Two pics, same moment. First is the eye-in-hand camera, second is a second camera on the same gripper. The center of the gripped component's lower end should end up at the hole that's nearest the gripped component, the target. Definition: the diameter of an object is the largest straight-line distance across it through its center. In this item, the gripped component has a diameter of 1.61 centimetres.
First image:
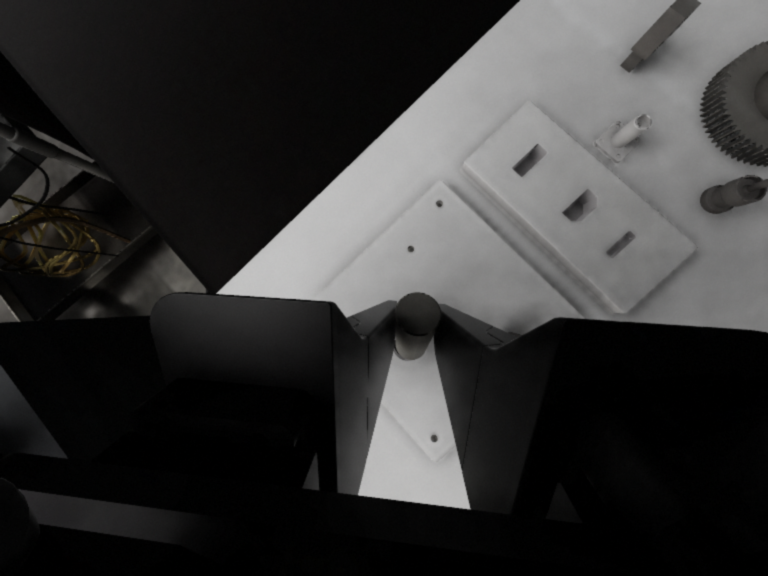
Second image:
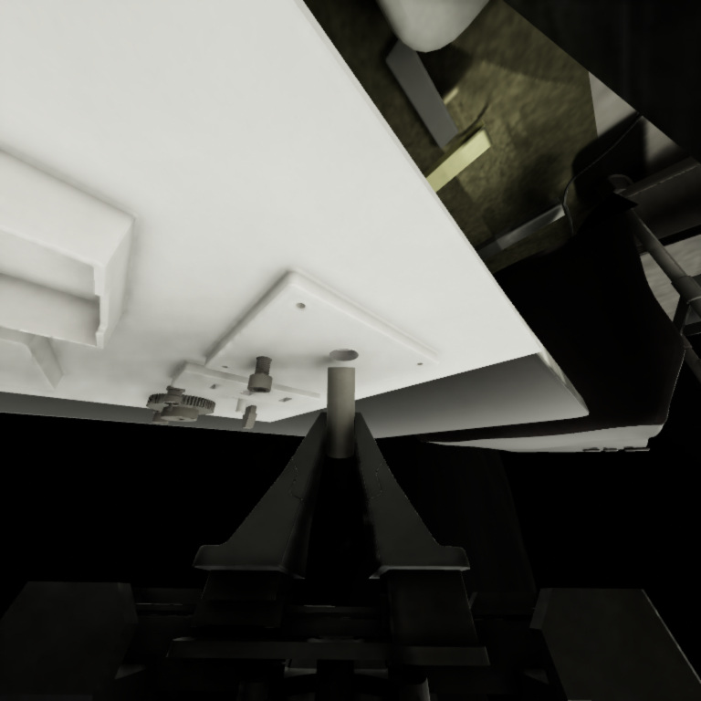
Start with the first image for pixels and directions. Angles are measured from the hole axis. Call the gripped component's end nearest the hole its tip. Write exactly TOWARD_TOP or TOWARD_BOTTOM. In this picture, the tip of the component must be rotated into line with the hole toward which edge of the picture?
TOWARD_TOP

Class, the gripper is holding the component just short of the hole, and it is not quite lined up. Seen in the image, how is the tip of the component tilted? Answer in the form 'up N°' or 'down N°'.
down 21°

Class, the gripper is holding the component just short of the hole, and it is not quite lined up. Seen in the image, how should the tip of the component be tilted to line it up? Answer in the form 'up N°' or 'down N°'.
up 21°

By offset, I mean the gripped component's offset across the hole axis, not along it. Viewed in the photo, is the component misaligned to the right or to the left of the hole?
Right

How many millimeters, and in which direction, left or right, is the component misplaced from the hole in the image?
1 mm, right

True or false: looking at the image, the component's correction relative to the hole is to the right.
False

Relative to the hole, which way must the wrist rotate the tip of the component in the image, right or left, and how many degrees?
Right, 2 degrees

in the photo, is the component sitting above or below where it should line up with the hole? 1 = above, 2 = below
1
